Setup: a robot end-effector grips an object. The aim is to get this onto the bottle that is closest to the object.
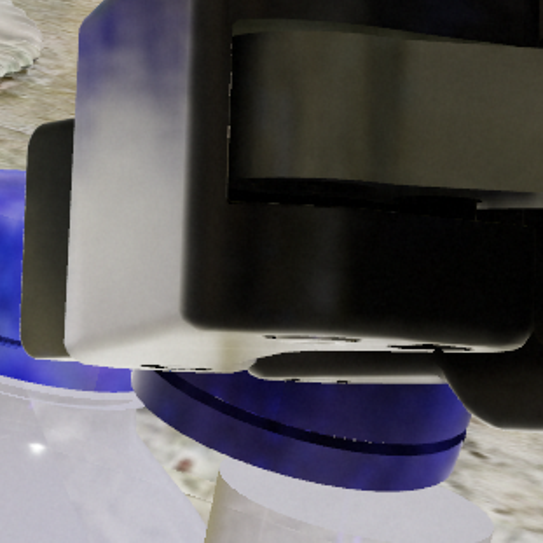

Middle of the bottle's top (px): (356, 495)
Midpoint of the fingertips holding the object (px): (210, 257)
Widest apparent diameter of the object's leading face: 336 px
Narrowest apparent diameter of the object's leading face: 109 px
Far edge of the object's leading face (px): (306, 370)
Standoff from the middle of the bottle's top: 7 mm
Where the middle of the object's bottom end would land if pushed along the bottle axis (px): (276, 491)
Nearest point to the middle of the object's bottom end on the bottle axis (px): (372, 425)
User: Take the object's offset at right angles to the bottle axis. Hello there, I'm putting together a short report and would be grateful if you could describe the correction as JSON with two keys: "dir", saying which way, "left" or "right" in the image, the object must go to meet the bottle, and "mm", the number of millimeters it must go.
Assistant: {"dir": "right", "mm": 7}
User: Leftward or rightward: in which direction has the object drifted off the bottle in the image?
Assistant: Leftward
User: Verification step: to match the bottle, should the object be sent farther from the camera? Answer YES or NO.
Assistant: YES
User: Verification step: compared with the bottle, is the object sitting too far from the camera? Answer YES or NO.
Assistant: NO
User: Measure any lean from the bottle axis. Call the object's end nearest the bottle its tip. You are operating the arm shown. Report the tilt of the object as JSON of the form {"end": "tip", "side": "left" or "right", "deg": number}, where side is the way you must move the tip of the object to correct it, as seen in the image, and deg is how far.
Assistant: {"end": "tip", "side": "right", "deg": 3}
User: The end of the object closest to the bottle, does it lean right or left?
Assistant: It leans left.
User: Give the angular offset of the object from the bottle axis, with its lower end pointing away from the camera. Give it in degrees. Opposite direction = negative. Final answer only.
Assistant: +5
